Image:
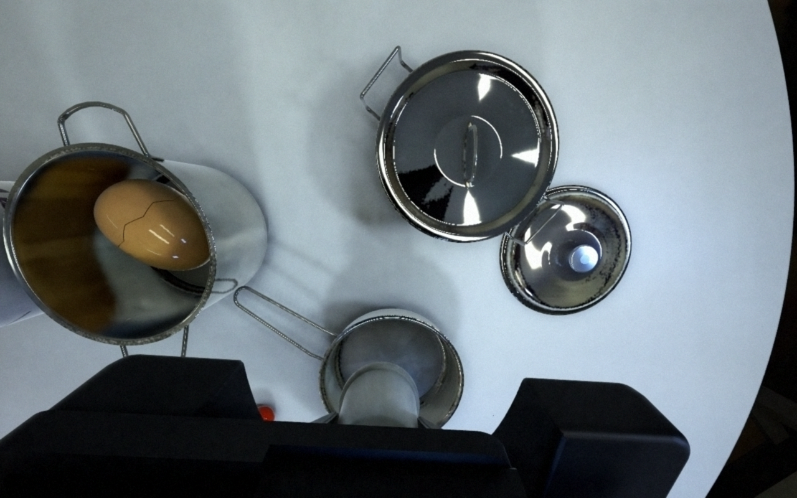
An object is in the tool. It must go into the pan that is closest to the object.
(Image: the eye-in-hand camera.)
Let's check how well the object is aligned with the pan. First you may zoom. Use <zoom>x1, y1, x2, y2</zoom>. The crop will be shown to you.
<zoom>220, 188, 530, 498</zoom>
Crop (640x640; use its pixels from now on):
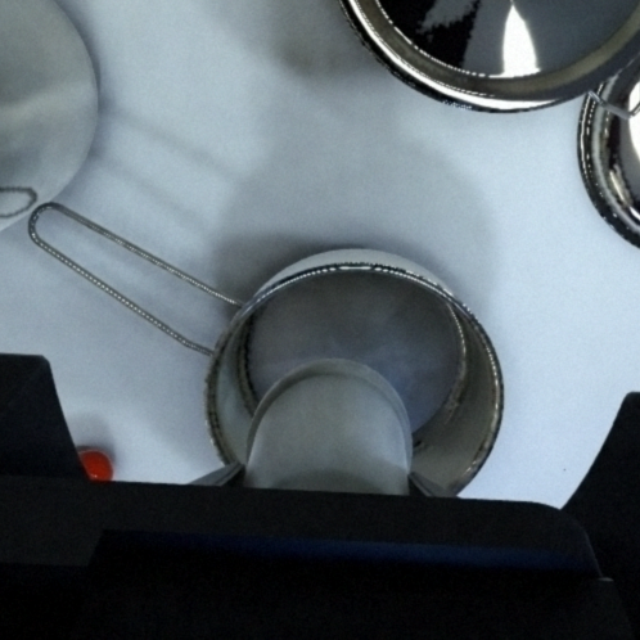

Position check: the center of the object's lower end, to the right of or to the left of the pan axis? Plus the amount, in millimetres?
7.0 mm left

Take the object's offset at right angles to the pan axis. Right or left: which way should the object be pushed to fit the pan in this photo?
It should be pushed to the right.

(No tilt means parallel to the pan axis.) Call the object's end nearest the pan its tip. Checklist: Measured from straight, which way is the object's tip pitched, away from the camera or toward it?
The tip is pitched 13° away from the camera.

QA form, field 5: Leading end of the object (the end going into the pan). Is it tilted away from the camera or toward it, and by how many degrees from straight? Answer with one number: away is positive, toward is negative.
13°

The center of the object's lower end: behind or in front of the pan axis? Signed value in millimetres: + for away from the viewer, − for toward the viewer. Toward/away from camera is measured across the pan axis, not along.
-7.6

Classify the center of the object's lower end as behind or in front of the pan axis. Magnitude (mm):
7.6 mm in front

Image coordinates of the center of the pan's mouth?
x=354, y=404

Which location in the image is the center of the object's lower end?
x=329, y=441

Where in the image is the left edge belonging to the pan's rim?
x=211, y=400

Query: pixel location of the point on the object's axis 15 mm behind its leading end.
x=328, y=470

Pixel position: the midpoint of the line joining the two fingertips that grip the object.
x=320, y=483

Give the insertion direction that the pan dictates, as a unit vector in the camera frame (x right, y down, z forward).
[-0.02, -0.18, 0.98]

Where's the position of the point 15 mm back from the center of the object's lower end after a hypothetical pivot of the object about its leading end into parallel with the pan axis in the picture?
x=327, y=483

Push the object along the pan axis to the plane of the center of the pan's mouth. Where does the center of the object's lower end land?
x=333, y=382
